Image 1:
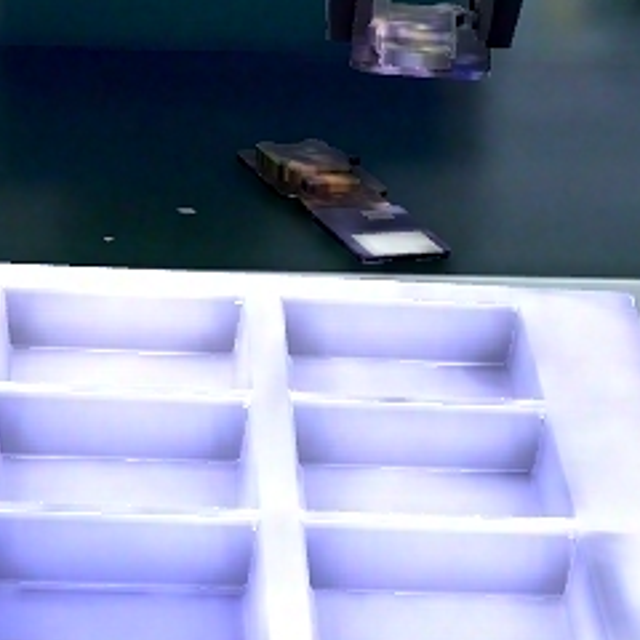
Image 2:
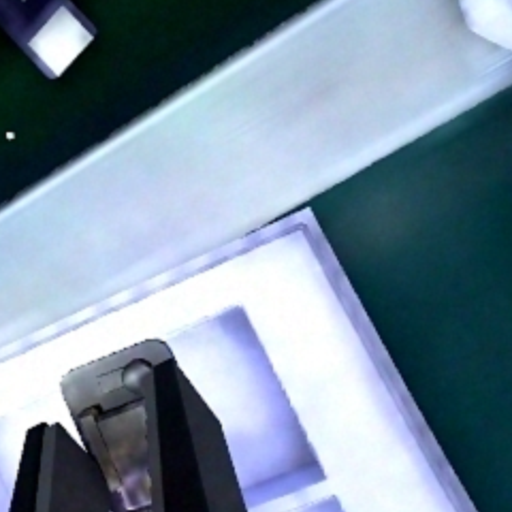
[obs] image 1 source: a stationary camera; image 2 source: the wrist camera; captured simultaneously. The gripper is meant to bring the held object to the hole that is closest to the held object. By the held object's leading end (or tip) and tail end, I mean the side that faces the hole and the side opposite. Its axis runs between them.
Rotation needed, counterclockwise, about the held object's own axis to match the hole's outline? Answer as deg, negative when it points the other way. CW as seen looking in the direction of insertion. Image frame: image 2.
4
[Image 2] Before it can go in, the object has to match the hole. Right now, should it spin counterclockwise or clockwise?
counterclockwise
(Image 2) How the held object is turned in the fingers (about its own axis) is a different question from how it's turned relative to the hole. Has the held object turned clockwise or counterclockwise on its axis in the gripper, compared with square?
clockwise
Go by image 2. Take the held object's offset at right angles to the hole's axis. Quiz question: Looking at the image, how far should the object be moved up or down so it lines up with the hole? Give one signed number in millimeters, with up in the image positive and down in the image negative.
-11 mm
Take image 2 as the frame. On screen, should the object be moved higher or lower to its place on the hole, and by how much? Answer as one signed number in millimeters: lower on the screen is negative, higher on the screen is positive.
-11 mm
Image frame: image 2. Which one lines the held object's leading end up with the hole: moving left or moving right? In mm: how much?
right, 6 mm
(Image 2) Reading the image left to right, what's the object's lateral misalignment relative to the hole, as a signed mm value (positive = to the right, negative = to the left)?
-6 mm
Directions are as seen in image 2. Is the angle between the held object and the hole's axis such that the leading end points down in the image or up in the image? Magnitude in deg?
up, 1 deg
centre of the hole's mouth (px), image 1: [408, 345]
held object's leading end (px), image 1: [420, 46]
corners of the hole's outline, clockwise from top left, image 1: [279, 295], [518, 304], [543, 398], [288, 390]
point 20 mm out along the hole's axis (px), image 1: [413, 246]
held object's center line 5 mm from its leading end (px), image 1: [422, 20]
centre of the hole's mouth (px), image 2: [208, 420]
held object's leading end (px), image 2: [145, 439]
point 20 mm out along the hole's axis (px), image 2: [197, 441]
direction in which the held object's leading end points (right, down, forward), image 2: [0.23, -0.10, 0.97]
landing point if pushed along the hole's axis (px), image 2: [189, 381]
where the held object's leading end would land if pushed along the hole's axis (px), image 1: [403, 324]
